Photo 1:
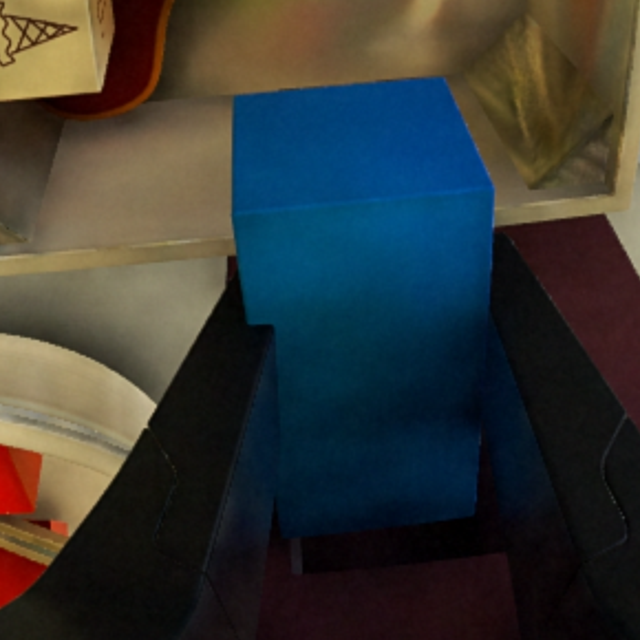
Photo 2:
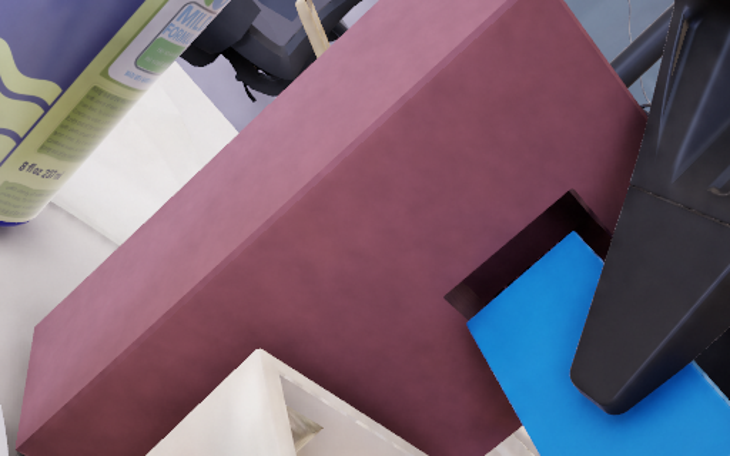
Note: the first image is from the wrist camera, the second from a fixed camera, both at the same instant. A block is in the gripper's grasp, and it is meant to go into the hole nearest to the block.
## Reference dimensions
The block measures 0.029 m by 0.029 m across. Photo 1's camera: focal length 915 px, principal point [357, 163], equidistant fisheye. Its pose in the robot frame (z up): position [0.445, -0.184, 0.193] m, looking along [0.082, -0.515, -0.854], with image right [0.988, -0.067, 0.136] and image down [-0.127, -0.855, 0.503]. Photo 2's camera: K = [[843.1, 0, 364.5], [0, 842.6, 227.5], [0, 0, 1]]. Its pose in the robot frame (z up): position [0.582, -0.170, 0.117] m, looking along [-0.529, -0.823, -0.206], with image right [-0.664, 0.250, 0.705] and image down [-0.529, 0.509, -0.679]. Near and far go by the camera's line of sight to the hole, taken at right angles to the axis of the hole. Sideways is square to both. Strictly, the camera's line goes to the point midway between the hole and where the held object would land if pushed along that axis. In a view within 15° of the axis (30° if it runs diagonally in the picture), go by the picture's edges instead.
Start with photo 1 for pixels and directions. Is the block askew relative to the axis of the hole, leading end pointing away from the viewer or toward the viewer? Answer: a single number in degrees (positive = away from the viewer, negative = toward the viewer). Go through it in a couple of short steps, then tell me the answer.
If it were straight, the block would be seen about 41° from end-on
It's seen about 41° from end-on
Its back end leans 41 - 41 = 0°
Answer: 0
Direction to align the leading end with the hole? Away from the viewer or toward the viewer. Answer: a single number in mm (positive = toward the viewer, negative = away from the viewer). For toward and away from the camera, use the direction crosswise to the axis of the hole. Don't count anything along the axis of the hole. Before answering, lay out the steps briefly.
Photo 1: leading end at [367, 458], hole at [393, 478]
Photo 2: leading end at [556, 313], hole at [550, 288]
Let g be the gap along the axis, d the offset away from photo 1's camera, and s the offset to the right in photo 1
s ≈ -4.0 mm
In photo 1 it looks 3.3 mm out along the axis: 0.63 g + 0.77 d + 0.02 s = 3.3
In photo 2 it looks -2.1 mm across the axis (right is positive): -1.0 d - 0.02 s = -2.1
Solving: g = 2.7 mm, d = 2.2 mm
Answer: 2.2
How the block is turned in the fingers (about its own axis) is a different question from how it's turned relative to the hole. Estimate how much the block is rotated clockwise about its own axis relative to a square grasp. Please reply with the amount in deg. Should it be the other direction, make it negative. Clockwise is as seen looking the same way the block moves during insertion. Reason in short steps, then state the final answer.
Across its leading end, its midline runs from [276, 468] to [456, 447]
Square in the fingers, that would run from [276, 460] to [458, 454]
So it's rolled about 6° anticlockwise
Answer: -6
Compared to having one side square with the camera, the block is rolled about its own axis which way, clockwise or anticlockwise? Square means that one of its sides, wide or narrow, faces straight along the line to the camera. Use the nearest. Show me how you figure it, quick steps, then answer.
Across its leading end, its midline runs from [276, 468] to [456, 447]
Square to the camera, that would run from [276, 462] to [458, 453]
So it's rolled about 5° anticlockwise
Answer: Anticlockwise
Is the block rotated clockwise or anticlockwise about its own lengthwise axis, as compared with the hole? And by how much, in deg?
Anticlockwise, 1 degree
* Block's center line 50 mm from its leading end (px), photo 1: [353, 196]
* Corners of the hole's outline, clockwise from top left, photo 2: [442, 297], [572, 187], [651, 280], [531, 377]
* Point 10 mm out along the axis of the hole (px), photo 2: [571, 316]
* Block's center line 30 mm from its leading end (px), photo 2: [626, 409]
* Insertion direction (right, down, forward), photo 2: [-0.23, -0.50, 0.84]
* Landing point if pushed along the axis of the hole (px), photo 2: [550, 305]
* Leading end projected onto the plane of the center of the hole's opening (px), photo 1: [368, 469]
